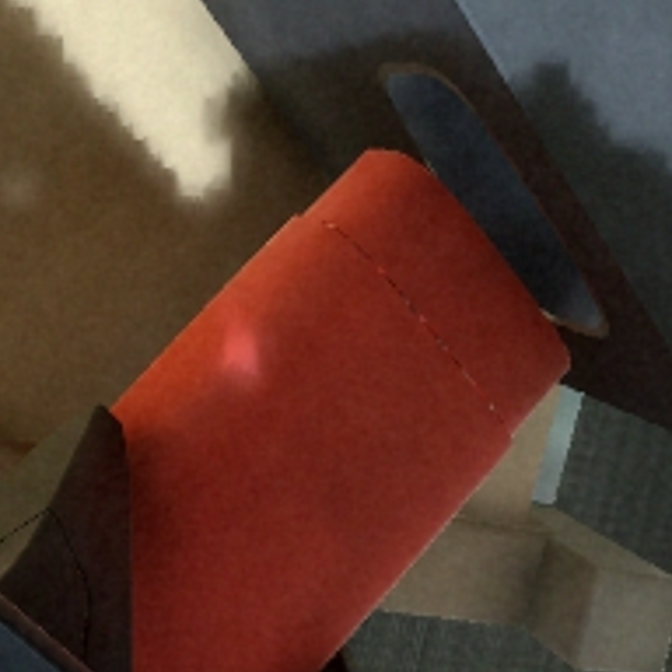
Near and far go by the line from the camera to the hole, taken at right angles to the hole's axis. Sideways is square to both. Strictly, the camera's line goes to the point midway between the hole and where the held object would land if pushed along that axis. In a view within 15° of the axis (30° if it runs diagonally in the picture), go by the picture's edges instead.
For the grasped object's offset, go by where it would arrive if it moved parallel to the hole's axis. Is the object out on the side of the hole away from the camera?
Yes
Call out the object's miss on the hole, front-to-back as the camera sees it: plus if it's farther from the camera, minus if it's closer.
+5.9 mm
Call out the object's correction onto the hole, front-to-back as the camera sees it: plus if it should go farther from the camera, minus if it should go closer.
-5.9 mm
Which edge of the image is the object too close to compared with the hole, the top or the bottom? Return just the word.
bottom
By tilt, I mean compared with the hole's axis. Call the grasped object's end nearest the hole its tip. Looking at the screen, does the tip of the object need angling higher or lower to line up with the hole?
Lower
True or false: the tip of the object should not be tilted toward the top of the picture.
True
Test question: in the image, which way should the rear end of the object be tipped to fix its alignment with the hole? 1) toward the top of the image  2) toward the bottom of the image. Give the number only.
1
